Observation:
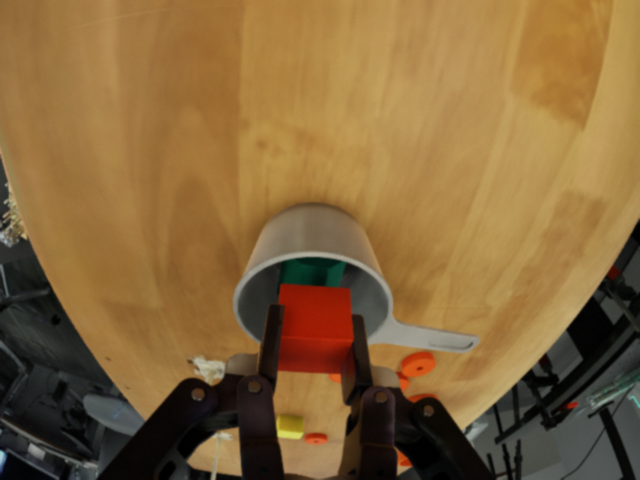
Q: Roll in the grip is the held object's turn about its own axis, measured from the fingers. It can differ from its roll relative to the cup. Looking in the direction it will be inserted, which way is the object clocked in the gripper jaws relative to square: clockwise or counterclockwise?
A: Counterclockwise
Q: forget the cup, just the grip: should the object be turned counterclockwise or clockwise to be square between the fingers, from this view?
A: clockwise
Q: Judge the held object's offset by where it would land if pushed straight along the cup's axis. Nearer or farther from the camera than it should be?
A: nearer
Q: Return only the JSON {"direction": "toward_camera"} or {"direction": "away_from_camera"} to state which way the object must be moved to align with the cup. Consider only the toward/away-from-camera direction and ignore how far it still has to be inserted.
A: {"direction": "away_from_camera"}
